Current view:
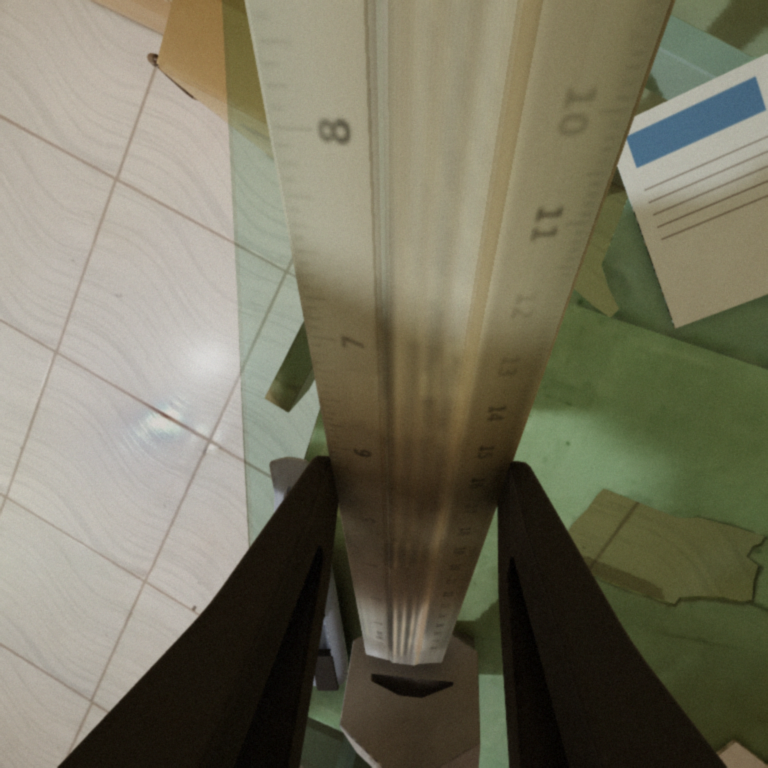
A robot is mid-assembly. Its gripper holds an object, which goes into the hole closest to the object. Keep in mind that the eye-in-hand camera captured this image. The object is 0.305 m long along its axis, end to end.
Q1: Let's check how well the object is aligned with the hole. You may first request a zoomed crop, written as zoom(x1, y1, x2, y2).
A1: zoom(280, 410, 590, 720)
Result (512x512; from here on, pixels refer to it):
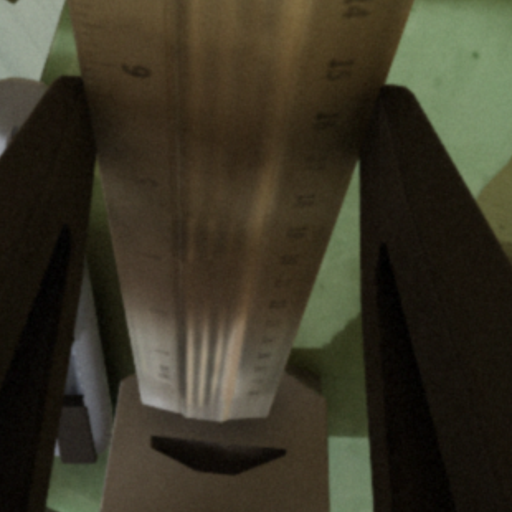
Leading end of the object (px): (204,413)
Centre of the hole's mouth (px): (216,457)
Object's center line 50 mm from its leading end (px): (208,357)
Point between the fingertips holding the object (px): (225,109)
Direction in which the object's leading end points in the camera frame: [0.02, 0.67, 0.74]
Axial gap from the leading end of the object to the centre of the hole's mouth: 16 mm
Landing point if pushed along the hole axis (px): (209,435)
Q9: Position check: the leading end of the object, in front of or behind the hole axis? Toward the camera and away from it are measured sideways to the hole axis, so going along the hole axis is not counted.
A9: Behind
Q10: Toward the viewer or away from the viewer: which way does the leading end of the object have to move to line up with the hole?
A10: Toward
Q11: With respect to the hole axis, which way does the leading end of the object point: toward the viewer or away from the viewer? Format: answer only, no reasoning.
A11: Away
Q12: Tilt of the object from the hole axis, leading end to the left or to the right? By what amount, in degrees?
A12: Left, 4°
